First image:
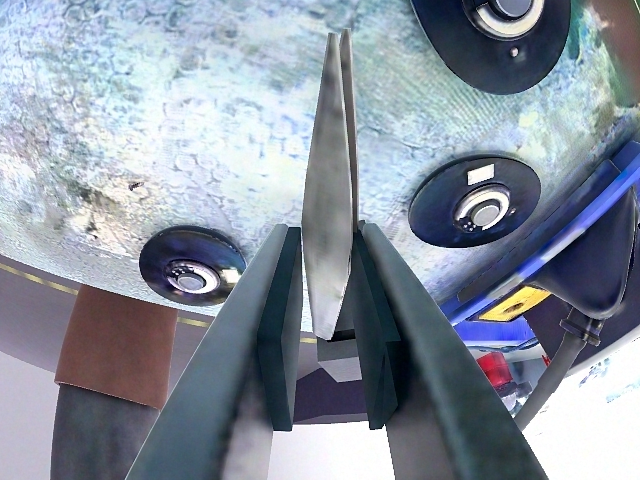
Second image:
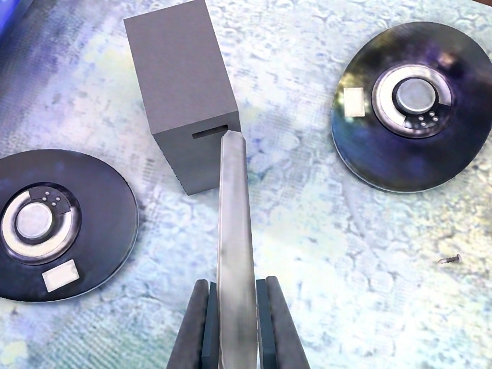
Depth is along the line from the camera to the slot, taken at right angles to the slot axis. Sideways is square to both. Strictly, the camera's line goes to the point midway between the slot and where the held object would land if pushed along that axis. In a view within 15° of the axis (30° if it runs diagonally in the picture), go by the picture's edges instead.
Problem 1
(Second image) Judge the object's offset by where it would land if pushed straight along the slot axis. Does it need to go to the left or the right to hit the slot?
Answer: left

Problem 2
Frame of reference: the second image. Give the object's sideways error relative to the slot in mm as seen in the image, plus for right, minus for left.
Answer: +8 mm

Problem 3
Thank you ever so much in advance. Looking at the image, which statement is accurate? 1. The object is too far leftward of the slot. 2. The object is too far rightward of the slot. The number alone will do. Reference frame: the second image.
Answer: 2

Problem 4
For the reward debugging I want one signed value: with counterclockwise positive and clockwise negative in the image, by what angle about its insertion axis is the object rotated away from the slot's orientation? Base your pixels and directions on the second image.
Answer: -29°

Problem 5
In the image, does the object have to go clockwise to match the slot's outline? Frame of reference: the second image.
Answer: No.

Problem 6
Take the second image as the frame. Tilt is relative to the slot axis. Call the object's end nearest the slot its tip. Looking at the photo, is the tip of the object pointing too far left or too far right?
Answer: It's pointing too far right.

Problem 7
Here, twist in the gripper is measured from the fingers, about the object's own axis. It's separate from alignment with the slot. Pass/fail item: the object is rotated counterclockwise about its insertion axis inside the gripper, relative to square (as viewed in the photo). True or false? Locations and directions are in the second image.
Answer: False

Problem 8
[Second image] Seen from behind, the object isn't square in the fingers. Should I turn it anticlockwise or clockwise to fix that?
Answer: anticlockwise

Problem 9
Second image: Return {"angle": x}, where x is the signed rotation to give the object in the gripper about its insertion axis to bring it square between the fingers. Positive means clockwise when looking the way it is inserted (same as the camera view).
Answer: {"angle": -26}
